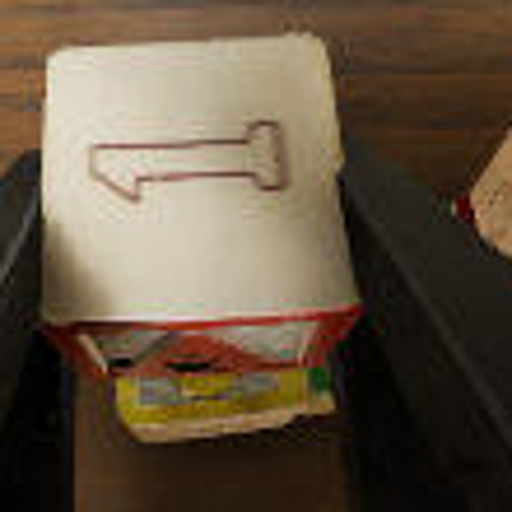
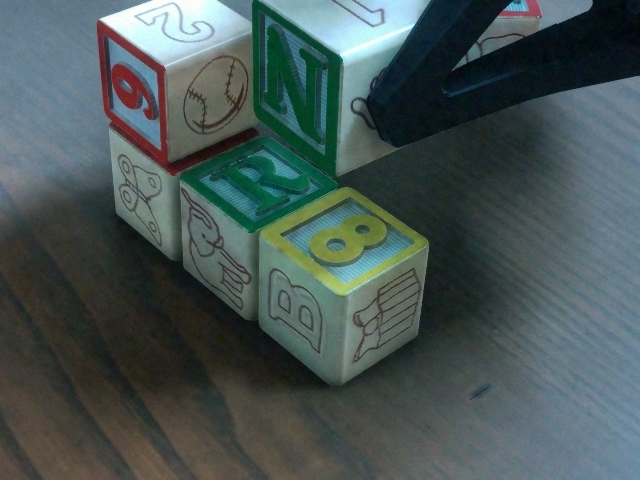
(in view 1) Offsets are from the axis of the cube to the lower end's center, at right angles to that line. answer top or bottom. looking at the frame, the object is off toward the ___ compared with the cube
top
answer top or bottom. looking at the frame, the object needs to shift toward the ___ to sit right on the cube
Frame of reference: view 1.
bottom
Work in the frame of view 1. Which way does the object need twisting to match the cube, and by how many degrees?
Counterclockwise, 4°
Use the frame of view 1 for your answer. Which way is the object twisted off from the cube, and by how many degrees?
Clockwise, 4°
